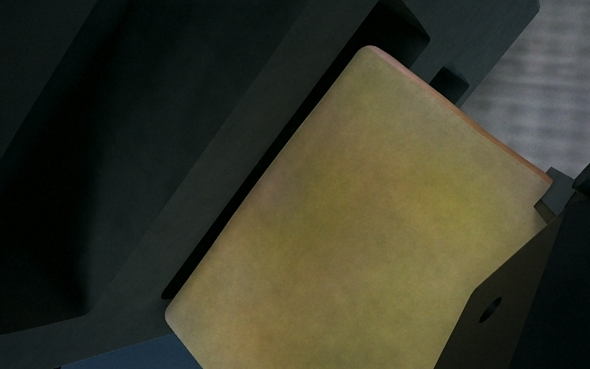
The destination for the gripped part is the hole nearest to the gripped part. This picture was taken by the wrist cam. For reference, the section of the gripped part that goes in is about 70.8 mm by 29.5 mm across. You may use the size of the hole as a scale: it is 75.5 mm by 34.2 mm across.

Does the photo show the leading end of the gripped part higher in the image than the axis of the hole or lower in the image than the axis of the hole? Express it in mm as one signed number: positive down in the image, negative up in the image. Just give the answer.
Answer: 6.3
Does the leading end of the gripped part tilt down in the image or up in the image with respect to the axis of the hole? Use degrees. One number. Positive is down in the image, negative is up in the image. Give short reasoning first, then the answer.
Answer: Leading end at [283, 188]
30 mm back along its center line: [385, 287]
If it were straight, that would be at [386, 286]
The difference has a component of 1.3 px down in the image
At about 5.1 px/mm, that's 1.3 / 5.1 = 0.3 mm
Its rear end leans asin(0.3 / 30) = 1° that way, so its leading end points up in the image
=> -1
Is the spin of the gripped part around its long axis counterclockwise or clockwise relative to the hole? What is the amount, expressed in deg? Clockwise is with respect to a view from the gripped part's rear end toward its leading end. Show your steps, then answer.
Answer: Across its leading end, its midline runs from [194, 304] to [385, 54]
Matched to the hole, that would run from [193, 305] to [385, 55]
So it's rolled about 1° counterclockwise
=> Counterclockwise, 1°
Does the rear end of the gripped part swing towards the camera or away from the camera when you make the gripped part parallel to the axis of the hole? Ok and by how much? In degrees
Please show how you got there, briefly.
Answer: If it were straight, the gripped part would be seen about 69° from end-on
It's seen about 68° from end-on
Its rear end leans 69 - 68 = 1° towards the camera, so its leading end points away from the camera
=> Away, 1°
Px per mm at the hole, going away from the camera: 1.8
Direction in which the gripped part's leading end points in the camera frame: [-0.67, -0.64, 0.37]
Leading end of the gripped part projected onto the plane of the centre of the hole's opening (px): [282, 187]
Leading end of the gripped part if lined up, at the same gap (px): [301, 165]
